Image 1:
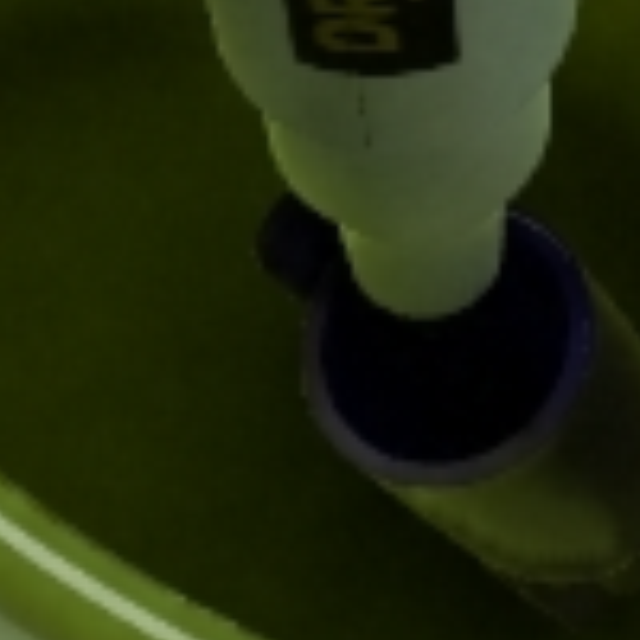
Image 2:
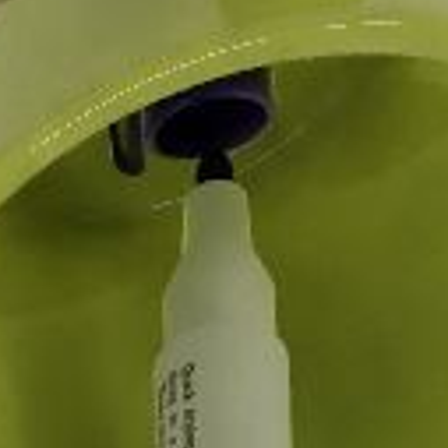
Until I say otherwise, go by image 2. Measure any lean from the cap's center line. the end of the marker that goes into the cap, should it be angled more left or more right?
left

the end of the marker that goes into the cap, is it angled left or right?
right

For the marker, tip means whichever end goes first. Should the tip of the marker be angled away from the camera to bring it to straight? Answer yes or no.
no
